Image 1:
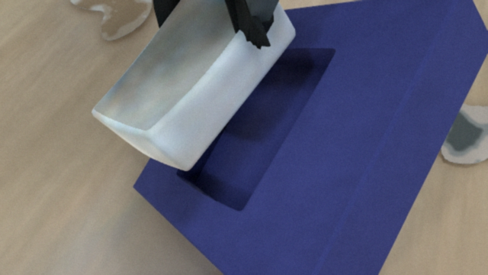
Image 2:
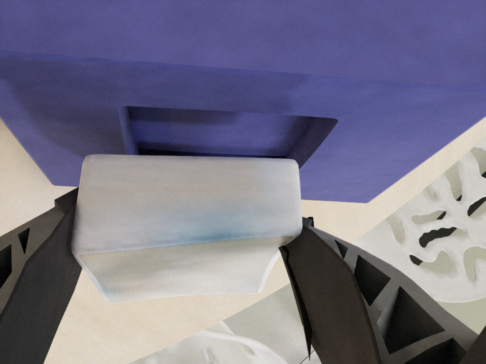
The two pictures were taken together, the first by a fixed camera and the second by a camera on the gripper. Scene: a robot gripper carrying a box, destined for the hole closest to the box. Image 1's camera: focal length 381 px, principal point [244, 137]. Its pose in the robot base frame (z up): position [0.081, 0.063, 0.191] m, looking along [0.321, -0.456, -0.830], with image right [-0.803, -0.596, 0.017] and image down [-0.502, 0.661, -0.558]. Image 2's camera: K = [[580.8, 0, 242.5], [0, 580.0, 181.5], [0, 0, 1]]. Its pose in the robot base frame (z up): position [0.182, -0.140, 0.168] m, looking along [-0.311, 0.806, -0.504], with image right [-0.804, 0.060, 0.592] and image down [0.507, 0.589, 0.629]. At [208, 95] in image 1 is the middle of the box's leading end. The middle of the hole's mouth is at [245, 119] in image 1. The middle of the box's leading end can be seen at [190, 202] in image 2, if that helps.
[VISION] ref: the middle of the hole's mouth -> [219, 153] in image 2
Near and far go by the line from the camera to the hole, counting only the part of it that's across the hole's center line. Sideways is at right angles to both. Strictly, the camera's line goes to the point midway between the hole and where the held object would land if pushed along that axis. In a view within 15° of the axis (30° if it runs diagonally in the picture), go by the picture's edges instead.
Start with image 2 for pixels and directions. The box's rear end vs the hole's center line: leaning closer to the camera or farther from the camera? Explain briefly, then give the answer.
If it were straight, the box would be seen about 77° from end-on
It's seen about 68° from end-on
Its rear end leans 77 - 68 = 9° closer to the camera, so its leading end points farther from the camera
So: closer
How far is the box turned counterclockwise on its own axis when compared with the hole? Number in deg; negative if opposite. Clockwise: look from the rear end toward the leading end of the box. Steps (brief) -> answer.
Across its leading end, its midline runs from [98, 200] to [279, 205]
Matched to the hole, that would run from [98, 199] to [279, 206]
So it's rolled about 1° counterclockwise
So: 1
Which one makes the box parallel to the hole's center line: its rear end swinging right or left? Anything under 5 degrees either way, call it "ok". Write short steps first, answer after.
Leading end at [190, 202]
20 mm back along its center line: [188, 271]
If it were straight, that would be at [186, 274]
The difference has a component of 1.7 px right
At about 3.71 px/mm, that's 1.7 / 3.71 = 0.5 mm
Its rear end leans asin(0.5 / 20) = 1° that way, so its leading end points left
So: ok
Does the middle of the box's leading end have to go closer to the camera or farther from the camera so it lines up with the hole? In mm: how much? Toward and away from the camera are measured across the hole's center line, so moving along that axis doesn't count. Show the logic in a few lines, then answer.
Image 2: leading end at [190, 202], hole at [219, 153]
Image 1: leading end at [208, 95], hole at [245, 119]
Let g be the gap along the axis, d the offset away from image 2's camera, and s the offset to the right in image 2
s ≈ -7.5 mm
In image 2 it looks 14.1 mm out along the axis: 0.95 g + 0.31 d + 0.01 s = 14.1
In image 1 it looks 1.3 mm across the axis (down is positive): 0.97 d - 0.24 s = 1.3
Solving: g = 15.1 mm, d = -0.5 mm
So: farther, 0.5 mm
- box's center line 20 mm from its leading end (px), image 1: [172, 57]
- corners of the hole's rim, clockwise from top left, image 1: [248, 47], [337, 48], [241, 221], [173, 174]
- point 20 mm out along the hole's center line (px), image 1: [207, 90]
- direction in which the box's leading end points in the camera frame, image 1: [0.58, 0.60, 0.55]
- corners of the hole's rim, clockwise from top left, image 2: [113, 102], [340, 118], [289, 188], [133, 178]
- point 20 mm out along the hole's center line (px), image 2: [216, 221]
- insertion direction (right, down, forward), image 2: [0.03, -0.96, 0.27]
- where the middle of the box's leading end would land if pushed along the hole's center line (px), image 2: [193, 152]
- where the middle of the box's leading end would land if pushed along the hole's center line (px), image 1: [235, 115]
